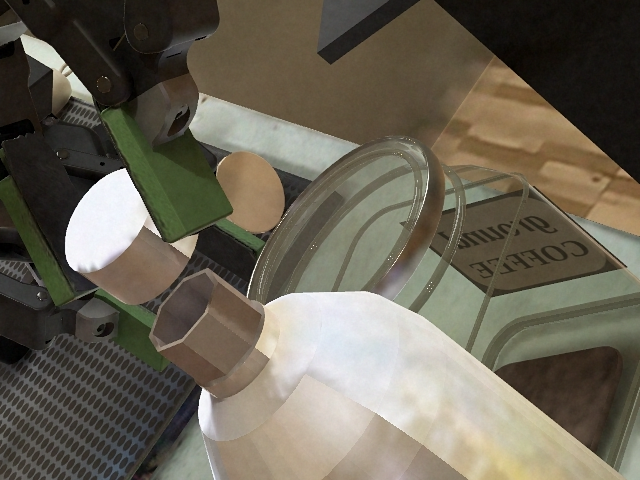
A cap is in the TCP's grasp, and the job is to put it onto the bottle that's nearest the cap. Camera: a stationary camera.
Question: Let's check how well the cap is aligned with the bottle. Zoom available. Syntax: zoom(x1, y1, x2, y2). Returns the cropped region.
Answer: zoom(90, 180, 310, 400)
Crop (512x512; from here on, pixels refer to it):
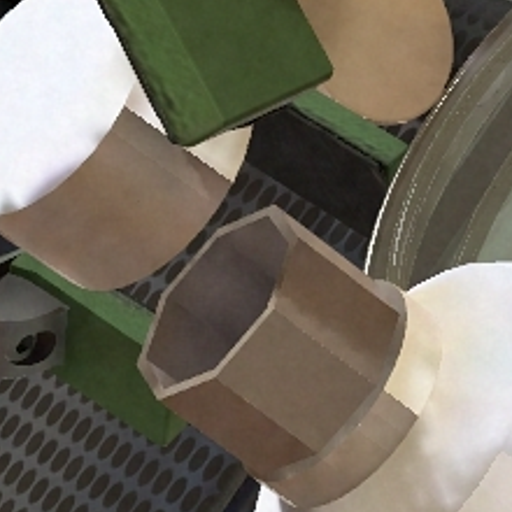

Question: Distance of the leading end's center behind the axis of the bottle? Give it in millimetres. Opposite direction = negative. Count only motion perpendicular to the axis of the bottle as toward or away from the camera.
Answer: 3.9

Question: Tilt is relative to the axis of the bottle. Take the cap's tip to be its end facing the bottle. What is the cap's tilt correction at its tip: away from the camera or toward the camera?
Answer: The tip needs 9° toward the camera.

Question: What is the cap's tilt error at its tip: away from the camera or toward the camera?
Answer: The tip is off by 9° away from the camera.

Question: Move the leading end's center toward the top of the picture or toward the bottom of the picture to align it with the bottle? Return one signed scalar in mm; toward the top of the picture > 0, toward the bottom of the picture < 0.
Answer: -8.1

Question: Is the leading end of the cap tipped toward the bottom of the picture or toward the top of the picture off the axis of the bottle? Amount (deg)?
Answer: 2° up

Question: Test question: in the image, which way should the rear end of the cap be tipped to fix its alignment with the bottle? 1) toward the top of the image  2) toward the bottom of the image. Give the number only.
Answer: 1

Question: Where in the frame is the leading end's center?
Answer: (152,168)

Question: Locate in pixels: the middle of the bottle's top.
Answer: (215,301)

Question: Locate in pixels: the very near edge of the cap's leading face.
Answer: (214,213)

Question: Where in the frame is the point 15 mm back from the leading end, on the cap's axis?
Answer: (63,106)

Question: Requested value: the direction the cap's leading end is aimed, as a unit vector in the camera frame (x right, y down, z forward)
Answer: [0.64, 0.49, 0.59]

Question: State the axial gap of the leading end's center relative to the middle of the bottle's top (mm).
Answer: 15.2

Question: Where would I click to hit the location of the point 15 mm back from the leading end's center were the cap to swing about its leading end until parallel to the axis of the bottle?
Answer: (58,97)

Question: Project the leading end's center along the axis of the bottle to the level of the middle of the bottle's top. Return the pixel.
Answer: (244,238)
